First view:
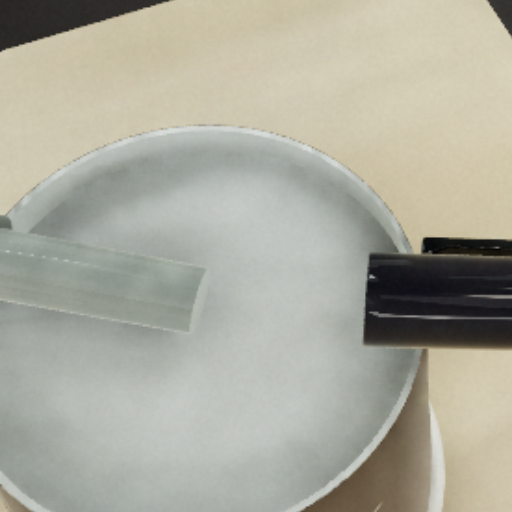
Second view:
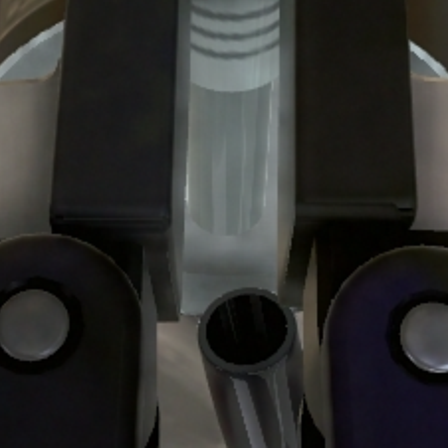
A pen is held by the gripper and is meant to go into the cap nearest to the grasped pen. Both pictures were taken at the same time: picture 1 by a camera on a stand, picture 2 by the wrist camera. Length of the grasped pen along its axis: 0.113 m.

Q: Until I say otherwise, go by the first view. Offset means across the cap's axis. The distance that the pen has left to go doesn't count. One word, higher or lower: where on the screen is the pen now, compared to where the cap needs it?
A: lower
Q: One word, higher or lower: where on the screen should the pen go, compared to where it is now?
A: higher
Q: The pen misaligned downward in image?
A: Yes
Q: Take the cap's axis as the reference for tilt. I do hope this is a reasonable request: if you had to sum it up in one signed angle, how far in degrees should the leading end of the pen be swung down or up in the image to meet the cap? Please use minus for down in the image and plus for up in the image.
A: +9.1°
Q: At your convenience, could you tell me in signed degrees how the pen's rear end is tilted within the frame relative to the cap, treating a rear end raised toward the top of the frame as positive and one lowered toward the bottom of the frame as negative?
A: +9.1°
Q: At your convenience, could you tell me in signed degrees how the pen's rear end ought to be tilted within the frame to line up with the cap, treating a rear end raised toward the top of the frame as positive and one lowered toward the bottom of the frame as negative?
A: -9.1°
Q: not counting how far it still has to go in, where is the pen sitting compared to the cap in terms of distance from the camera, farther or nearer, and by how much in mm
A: farther, 2.7 mm
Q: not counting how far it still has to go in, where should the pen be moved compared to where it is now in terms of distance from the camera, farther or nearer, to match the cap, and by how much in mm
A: nearer, 2.7 mm
